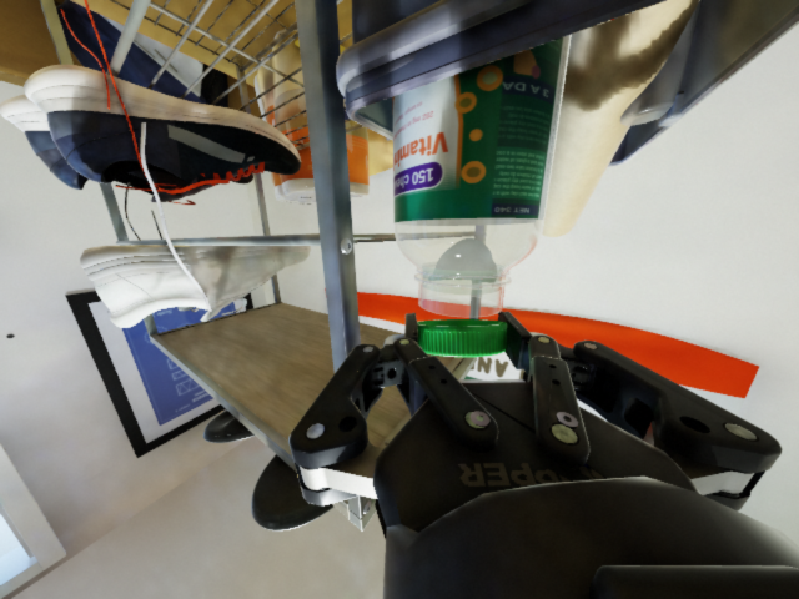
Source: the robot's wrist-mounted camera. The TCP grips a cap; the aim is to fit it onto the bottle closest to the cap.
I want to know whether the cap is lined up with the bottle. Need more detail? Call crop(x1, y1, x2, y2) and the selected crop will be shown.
crop(380, 240, 530, 390)
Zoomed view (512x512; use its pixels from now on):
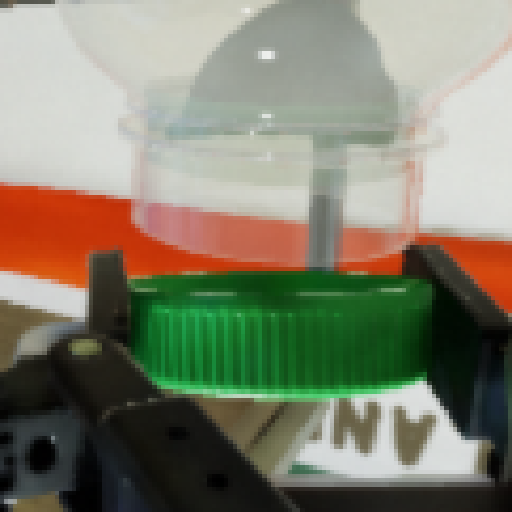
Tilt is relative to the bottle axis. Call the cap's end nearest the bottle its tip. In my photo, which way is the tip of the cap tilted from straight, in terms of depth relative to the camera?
Away from the camera
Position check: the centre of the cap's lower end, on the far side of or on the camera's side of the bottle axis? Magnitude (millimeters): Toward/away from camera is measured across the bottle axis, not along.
Can't tell exactly from this view: somewhere between 2.0 mm to the far side and 14.0 mm to the far side. A closer look or another angle would help.
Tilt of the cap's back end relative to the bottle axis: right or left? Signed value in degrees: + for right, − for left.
5
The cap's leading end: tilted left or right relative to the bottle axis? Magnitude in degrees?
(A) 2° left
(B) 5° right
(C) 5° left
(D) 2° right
C
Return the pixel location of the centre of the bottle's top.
[268, 220]
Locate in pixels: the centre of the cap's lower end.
[265, 280]
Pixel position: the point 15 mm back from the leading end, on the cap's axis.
[267, 358]
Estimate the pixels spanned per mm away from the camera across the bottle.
1.5
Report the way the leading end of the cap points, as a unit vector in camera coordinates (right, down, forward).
[-0.02, -1.00, 0.02]
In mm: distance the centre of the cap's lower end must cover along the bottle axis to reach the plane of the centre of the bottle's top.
14.0 mm
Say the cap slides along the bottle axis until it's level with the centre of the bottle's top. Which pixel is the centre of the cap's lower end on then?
[268, 211]
